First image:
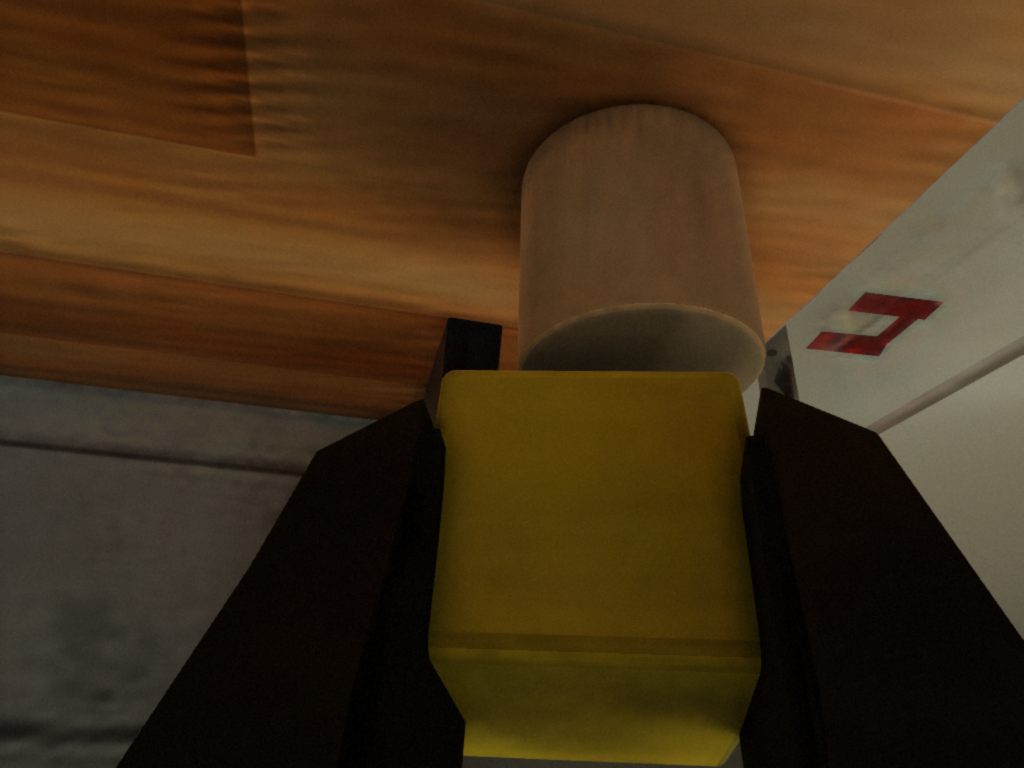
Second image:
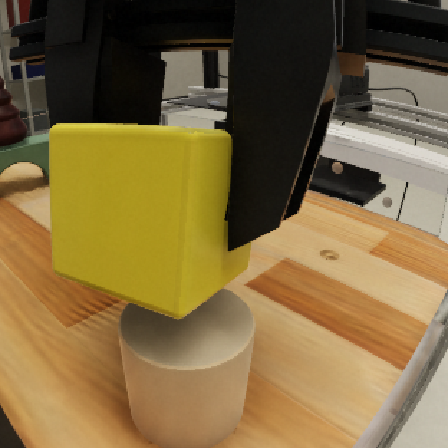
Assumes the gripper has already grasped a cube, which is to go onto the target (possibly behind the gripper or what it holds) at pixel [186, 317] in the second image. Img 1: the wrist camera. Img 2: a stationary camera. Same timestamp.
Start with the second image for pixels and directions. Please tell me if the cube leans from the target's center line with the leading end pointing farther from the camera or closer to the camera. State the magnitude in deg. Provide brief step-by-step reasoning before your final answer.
If it were straight, the cube would be seen about 57° from end-on
It's seen about 68° from end-on
Its rear end leans 68 - 57 = 11° farther from the camera, so its leading end points closer to the camera
=> Closer, 11°
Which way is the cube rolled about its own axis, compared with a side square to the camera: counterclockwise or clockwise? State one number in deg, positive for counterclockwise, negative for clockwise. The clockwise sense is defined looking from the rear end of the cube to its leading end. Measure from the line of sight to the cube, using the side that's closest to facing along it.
-33
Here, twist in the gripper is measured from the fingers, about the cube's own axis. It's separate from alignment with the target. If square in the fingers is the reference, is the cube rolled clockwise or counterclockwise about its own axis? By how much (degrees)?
Clockwise, 5°
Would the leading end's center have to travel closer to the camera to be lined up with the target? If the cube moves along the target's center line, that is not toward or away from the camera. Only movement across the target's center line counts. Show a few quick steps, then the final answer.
The second image: leading end at [155, 273], target at [186, 317]
The first image: leading end at [584, 452], target at [639, 375]
Let g be the gap along the axis, d the offset away from the second image's camera, and s the offset to the right in the second image
s ≈ -5.9 mm
In the second image it looks 9.0 mm out along the axis: 0.77 g + 0.63 d + 0.03 s = 9.0
In the first image it looks 8.2 mm out along the axis: 0.88 g - 0.43 d - 0.21 s = 8.2
Solving: g = 9.4 mm, d = 3.1 mm
=> Yes
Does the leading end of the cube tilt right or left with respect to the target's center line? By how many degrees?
Left, 6°
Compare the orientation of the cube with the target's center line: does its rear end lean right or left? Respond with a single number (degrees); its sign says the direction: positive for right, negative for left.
6
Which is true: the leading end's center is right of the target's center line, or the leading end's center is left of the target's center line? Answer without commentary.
Left
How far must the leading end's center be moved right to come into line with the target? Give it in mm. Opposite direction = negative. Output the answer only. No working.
5.9
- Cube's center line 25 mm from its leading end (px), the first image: [588, 677]
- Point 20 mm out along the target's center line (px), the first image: [650, 542]
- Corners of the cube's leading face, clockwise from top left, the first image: [441, 363], [740, 365], [696, 521], [469, 517]
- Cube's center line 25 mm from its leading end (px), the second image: [162, 146]
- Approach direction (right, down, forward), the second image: [0.07, 0.85, 0.52]
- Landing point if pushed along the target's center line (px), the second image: [157, 310]
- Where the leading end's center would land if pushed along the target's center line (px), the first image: [582, 379]
